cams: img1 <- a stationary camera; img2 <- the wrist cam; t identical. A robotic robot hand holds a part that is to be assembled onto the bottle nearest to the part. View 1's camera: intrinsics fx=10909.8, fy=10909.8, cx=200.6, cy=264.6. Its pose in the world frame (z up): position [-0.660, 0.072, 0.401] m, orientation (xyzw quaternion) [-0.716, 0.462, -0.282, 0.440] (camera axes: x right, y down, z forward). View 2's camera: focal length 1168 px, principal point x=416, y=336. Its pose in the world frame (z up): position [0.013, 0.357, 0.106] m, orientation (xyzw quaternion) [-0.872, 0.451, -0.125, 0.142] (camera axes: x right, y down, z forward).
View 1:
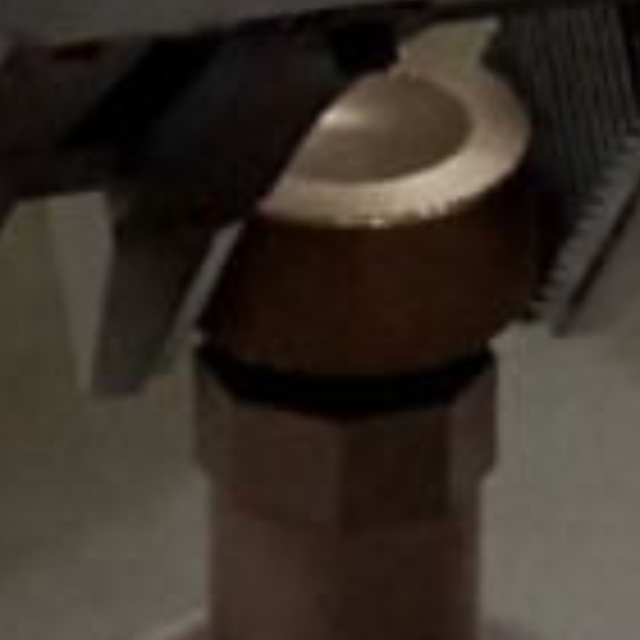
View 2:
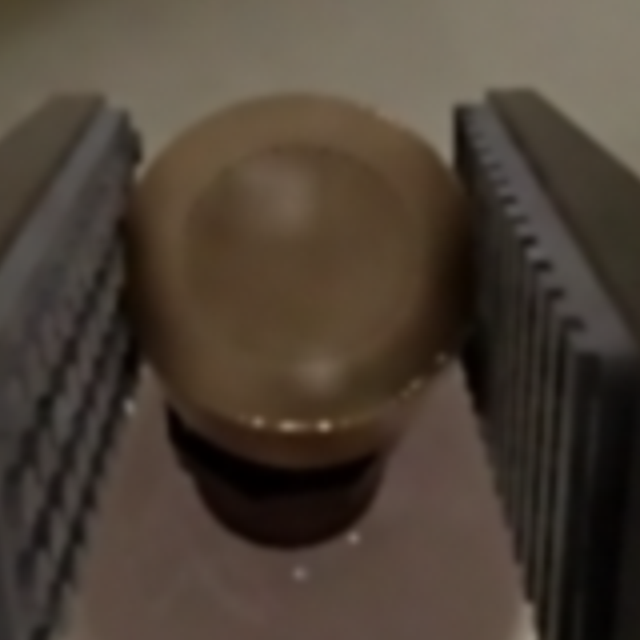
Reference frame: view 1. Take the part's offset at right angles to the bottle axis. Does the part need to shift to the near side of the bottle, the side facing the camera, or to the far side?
near
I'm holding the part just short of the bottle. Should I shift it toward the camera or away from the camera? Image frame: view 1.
I should shift it toward the camera.
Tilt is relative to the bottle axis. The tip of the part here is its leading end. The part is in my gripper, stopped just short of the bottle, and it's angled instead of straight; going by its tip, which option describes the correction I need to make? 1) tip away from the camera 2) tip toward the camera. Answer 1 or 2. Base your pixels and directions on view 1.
2
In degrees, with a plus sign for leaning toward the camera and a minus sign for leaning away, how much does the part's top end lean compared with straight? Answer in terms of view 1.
+3.3°
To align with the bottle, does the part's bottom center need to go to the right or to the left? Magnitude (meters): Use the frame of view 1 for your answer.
Left, 0.001 m
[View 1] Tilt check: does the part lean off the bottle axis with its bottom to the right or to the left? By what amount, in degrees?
Right, 0.6 degrees
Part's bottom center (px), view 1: x=352, y=284
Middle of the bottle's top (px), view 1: x=345, y=352
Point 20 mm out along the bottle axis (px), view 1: x=346, y=125
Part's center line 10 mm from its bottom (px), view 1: x=351, y=175
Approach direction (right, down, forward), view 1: [0.00, 0.89, 0.45]
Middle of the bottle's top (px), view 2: x=286, y=375
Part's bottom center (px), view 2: x=304, y=311
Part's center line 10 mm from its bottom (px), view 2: x=301, y=272
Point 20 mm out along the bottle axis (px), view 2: x=282, y=288
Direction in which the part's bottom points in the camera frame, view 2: [-0.07, 0.31, 0.95]
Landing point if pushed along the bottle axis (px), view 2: x=304, y=325
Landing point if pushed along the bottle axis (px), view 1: x=352, y=322
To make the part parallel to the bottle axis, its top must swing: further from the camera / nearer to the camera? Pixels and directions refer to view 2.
Further
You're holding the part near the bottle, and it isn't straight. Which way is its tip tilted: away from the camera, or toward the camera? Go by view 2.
away
